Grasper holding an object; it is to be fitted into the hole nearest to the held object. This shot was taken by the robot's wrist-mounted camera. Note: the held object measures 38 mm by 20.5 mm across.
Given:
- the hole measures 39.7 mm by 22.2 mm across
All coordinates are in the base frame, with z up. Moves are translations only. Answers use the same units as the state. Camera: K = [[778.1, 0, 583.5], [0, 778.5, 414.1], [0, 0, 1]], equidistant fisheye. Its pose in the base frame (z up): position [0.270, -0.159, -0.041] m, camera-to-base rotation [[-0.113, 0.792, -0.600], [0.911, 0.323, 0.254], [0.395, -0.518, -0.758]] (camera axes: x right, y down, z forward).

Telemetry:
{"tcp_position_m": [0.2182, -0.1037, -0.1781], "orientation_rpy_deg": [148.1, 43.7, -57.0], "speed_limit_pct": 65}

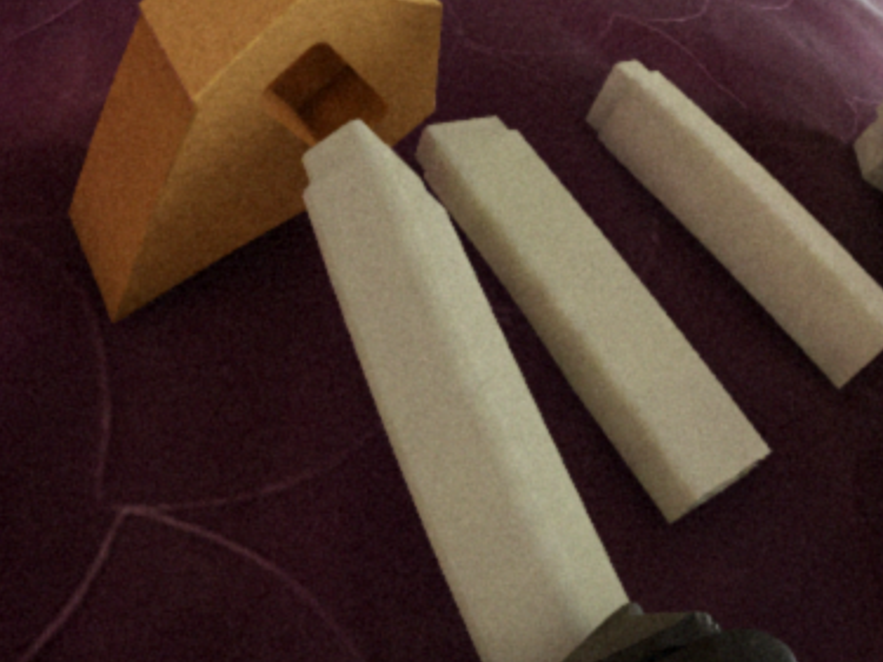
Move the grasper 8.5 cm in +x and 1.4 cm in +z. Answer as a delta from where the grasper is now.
[0.0850, 0.0000, 0.0140]
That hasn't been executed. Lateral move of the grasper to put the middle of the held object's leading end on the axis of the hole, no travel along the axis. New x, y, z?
[0.2166, -0.1023, -0.1774]
